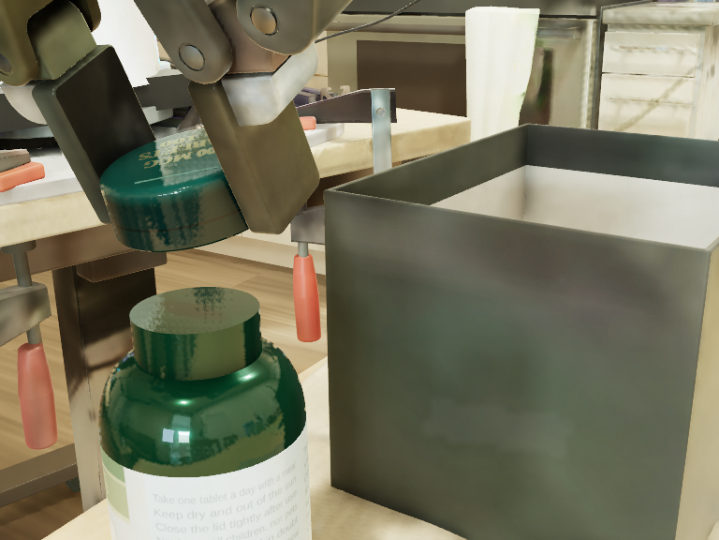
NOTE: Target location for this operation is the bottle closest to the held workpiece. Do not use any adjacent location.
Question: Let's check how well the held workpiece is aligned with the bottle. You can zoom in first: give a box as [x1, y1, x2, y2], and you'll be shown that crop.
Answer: [80, 110, 380, 410]
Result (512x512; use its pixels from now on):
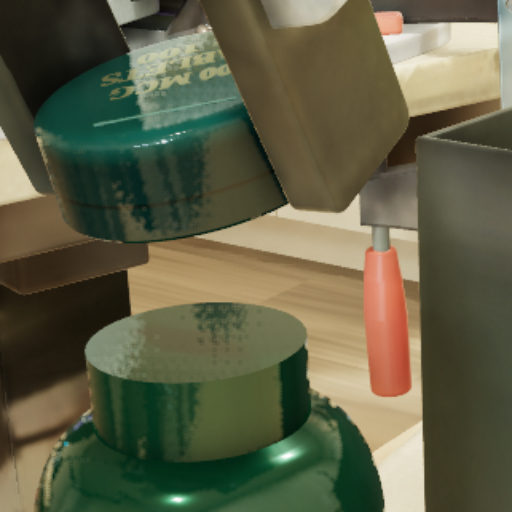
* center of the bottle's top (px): [197, 339]
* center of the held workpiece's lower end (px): [208, 175]
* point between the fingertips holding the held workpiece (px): [225, 166]
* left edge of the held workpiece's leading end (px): [63, 211]
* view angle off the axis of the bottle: 69 degrees
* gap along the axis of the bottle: 23.0 mm
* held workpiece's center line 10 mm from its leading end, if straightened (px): [202, 102]
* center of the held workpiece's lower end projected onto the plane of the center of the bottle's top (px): [220, 333]

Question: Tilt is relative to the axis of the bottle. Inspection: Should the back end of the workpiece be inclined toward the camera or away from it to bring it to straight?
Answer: The back end should be inclined 6° away from the camera.

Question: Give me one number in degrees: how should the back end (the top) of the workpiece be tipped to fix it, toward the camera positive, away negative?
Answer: -6°

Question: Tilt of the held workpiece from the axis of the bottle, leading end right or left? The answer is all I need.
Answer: right

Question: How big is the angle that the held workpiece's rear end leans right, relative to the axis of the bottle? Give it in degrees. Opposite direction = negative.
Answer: -12

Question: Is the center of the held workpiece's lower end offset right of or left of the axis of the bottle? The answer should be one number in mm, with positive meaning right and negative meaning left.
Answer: 3.2

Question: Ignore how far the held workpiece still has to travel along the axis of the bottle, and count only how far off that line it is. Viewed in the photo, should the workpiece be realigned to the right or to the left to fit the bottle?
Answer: Left

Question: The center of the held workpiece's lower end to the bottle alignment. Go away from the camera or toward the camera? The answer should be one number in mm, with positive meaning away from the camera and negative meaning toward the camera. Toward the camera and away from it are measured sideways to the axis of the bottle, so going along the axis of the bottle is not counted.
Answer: -1.6

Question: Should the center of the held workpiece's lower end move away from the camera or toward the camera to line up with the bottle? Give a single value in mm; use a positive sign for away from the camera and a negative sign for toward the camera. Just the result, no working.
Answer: -1.6
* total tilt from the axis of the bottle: 13 degrees
